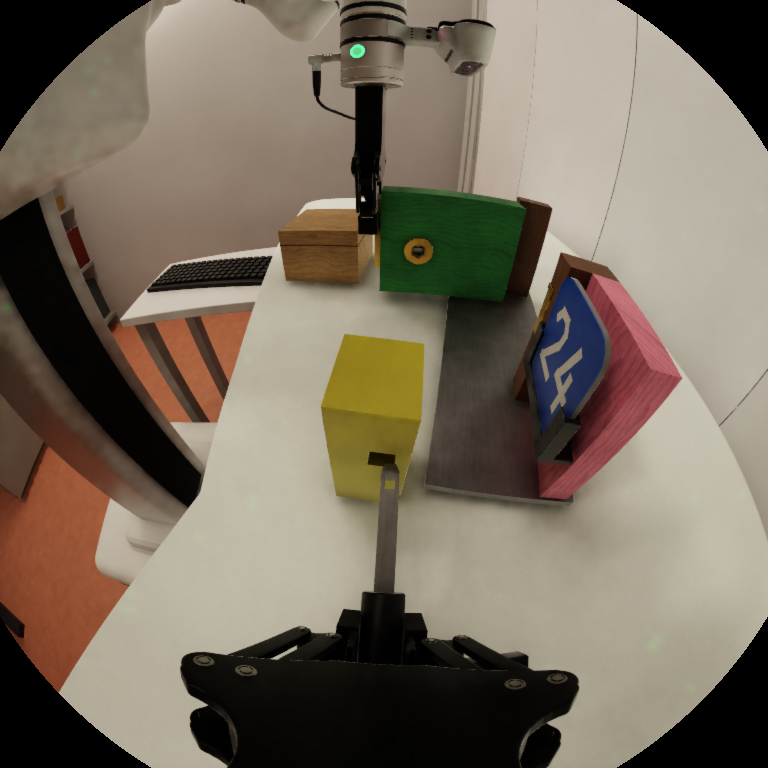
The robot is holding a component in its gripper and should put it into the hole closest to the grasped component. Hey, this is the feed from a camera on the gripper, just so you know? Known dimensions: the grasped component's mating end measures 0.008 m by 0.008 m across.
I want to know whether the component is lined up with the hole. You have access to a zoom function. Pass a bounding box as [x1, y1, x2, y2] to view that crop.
[320, 420, 450, 550]
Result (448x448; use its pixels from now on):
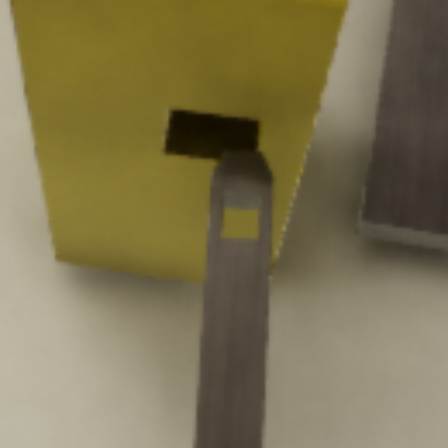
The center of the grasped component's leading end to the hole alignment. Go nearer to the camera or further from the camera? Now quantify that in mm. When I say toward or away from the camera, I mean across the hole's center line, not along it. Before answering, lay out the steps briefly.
Leading end at (243, 157), hole at (211, 137)
Gap along the axis ≈ 5.7 mm
Pushed straight in, it lands at (248, 120)
Its miss has a component of 21.7 px nearer to the camera
Scale that way ≈ 3.49 px/mm
Offset = 21.7 / 3.49 = 6.2 mm
Answer: Further, 6.2 mm
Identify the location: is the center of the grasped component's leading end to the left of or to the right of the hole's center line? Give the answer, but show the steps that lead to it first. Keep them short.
Leading end at (243, 157), hole at (211, 137)
Gap along the axis ≈ 5.7 mm
Pushed straight in, it lands at (248, 120)
Its miss has a component of 34.1 px to the right
Scale that way ≈ 7.25 px/mm
Offset = 34.1 / 7.25 = 4.7 mm
Answer: Right
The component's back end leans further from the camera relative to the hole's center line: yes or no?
Yes
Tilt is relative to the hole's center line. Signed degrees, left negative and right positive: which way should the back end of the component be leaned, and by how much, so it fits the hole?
-4°
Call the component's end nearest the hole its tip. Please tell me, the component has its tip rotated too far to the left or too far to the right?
Too far to the left.
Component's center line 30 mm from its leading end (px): (232, 379)
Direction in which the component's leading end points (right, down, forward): [0.05, -0.81, 0.59]
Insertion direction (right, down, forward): [0.12, -0.73, 0.68]
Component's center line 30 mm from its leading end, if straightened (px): (216, 371)
